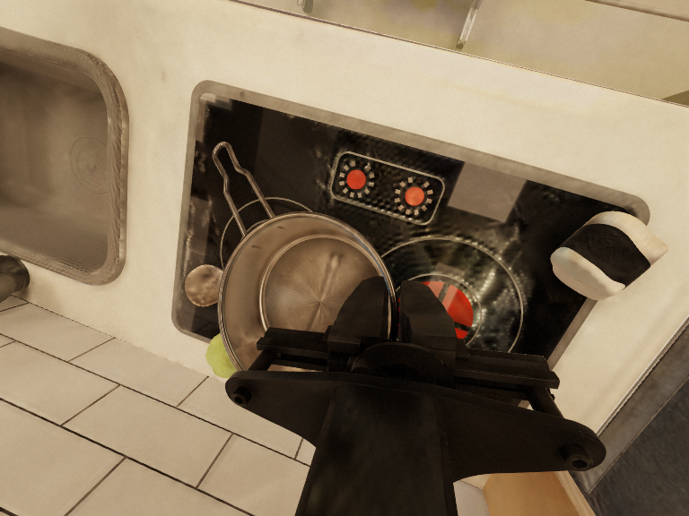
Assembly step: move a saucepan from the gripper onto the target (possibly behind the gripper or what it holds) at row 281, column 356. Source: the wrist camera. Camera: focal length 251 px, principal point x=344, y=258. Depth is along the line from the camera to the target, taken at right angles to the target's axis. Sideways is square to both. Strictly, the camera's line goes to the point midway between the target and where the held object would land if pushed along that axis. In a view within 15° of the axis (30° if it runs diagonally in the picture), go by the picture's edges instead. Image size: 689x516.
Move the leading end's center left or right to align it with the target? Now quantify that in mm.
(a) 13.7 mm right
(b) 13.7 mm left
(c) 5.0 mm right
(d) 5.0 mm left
a
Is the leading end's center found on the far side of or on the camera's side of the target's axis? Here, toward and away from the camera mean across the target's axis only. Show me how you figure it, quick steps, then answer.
Leading end at x=321, y=301, target at x=356, y=281
Gap along the axis ≈ 24.3 mm
Pushed straight on, it lands at x=330, y=287
Its miss has a component of 17.4 px away from the camera
Scale that way ≈ 1.32 px/mm
Offset = 17.4 / 1.32 = 13.2 mm
Answer: far side
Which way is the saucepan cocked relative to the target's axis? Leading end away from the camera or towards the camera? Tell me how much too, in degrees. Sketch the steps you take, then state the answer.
Leading end at x=321, y=301
30 mm back along its center line: x=299, y=310
If it were straight, that would be at x=304, y=325
The difference has a component of 9.6 px towards the camera
At about 1.72 px/mm, that's 9.6 / 1.72 = 5.6 mm
Its rear end leans asin(5.6 / 30) = 11° that way, so its leading end points away from the camera
Answer: away, 11°
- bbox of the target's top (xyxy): [176, 87, 643, 450]
